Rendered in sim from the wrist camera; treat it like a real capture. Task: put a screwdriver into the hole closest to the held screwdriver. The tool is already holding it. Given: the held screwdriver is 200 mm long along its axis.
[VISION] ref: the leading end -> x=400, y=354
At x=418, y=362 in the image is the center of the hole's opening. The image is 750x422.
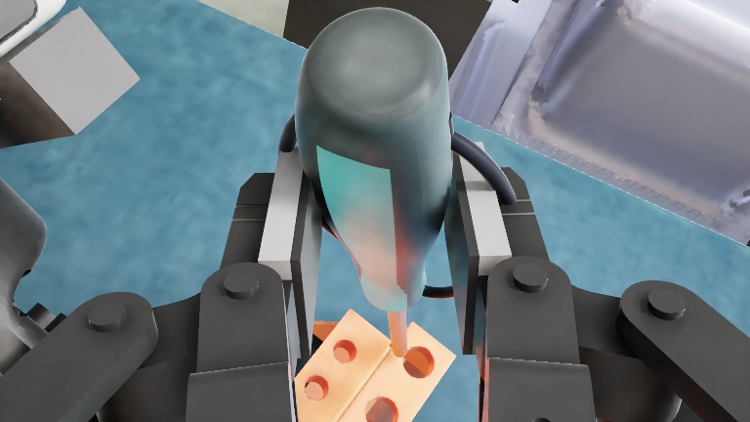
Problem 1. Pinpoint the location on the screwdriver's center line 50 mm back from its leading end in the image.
x=397, y=321
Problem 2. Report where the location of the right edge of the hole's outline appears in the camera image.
x=434, y=362
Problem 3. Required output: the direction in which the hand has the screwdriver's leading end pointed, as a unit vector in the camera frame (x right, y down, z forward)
[0.05, 0.39, 0.92]
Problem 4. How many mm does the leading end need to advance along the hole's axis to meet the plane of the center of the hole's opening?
3 mm
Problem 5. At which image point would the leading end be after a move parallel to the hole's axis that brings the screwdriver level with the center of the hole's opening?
x=398, y=356
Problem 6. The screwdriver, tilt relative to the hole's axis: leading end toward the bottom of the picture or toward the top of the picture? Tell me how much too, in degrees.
down, 1 degree
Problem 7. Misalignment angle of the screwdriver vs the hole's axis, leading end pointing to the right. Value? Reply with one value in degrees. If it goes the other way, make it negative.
+15
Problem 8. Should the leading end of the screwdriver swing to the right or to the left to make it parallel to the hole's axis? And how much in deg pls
left, 15 degrees
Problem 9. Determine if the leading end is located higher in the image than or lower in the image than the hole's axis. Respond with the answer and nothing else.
higher
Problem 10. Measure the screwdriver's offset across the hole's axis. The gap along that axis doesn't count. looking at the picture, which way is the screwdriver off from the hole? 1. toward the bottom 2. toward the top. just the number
2
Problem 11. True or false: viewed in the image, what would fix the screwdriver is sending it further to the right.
True
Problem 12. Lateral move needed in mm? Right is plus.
8 mm
